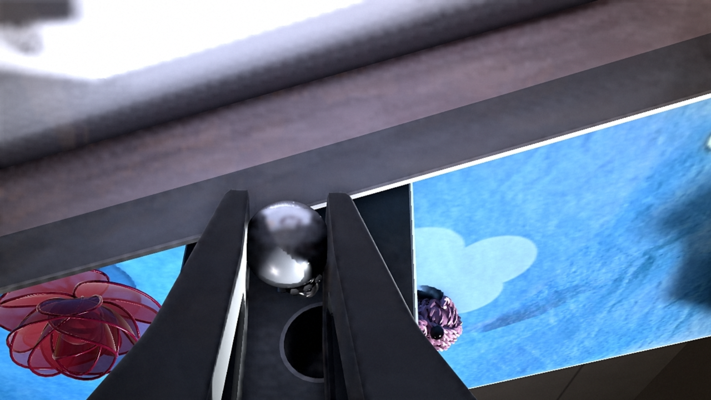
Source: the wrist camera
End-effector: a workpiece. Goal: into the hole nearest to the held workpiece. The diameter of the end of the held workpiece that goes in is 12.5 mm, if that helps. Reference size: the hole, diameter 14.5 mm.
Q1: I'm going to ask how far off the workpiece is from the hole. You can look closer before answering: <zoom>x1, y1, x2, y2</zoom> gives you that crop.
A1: <zoom>240, 130, 510, 400</zoom>
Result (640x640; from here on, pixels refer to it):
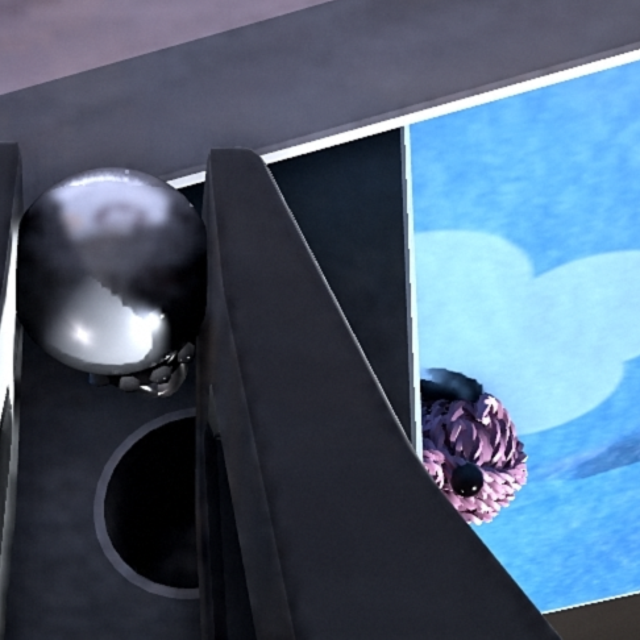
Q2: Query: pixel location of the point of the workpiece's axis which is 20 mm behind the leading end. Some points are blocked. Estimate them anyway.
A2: (98, 236)
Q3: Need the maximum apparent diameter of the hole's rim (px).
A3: 188 px
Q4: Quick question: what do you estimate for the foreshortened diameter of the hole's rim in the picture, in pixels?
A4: 167 px
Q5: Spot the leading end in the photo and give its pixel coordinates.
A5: (161, 393)
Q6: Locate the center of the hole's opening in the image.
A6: (195, 499)
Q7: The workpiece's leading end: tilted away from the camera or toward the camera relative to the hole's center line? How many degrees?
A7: toward, 1°
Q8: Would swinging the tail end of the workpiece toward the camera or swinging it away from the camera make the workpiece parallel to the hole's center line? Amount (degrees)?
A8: toward, 1°
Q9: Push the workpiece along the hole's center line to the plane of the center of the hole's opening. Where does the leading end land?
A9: (187, 468)
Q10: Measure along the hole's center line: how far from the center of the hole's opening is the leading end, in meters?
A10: 0.0121 m
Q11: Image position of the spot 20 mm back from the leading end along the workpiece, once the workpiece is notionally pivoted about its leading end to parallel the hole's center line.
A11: (106, 237)
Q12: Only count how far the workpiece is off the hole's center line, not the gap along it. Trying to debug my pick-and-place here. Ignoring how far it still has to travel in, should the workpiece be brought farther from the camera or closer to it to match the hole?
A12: Closer
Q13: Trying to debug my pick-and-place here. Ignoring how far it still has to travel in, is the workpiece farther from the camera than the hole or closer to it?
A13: Farther
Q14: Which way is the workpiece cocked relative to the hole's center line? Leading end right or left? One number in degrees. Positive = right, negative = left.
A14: 1
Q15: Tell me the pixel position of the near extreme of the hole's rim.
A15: (225, 581)
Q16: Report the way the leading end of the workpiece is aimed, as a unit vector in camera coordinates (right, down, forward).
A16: [0.14, 0.60, 0.78]
